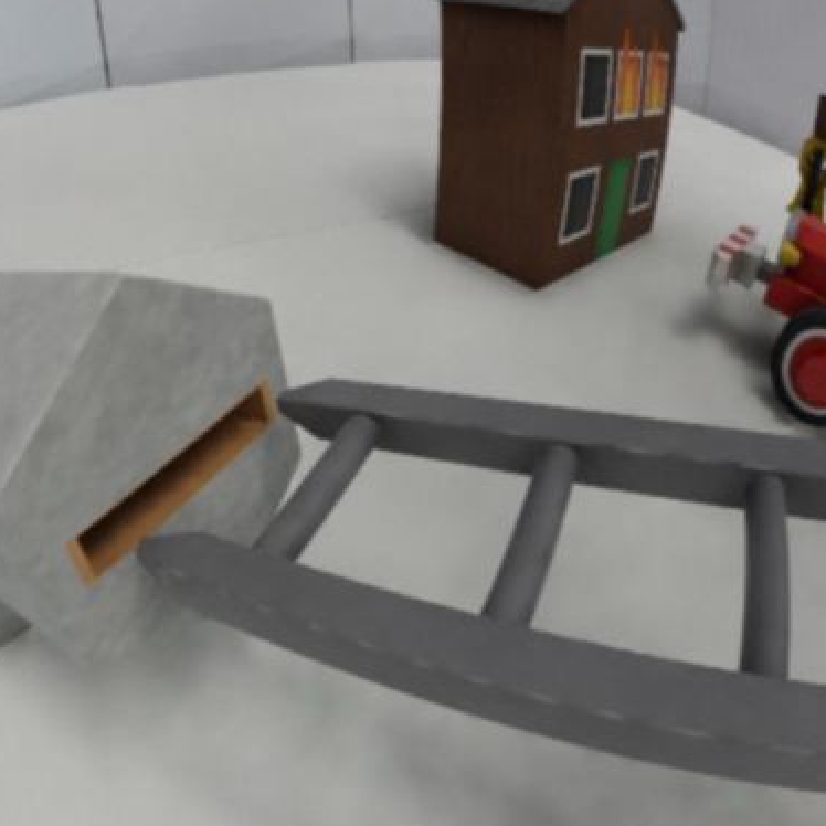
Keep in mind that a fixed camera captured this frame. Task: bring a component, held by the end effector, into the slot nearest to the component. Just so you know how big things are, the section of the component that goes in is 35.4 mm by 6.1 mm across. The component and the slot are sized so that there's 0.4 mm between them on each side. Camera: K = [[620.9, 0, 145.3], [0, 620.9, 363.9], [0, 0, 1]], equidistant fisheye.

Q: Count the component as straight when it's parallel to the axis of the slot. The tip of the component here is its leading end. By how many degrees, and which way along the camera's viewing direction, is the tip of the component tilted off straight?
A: 2° toward the camera

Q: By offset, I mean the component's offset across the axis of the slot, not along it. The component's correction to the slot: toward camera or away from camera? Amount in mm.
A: Away from camera, 2.9 mm.

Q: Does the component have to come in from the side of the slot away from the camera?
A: No

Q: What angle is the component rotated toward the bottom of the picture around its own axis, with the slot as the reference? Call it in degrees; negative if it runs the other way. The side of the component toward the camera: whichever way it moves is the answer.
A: 2

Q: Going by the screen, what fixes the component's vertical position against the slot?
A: Bring it lower

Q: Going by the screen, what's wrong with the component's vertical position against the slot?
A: It's high
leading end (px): (219, 468)
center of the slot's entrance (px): (185, 474)
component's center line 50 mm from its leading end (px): (652, 561)
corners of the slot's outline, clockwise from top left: (76, 537), (260, 385), (269, 424), (95, 578)
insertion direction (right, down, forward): [-0.67, -0.12, 0.73]
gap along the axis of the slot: 7.3 mm
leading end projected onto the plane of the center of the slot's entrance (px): (177, 455)
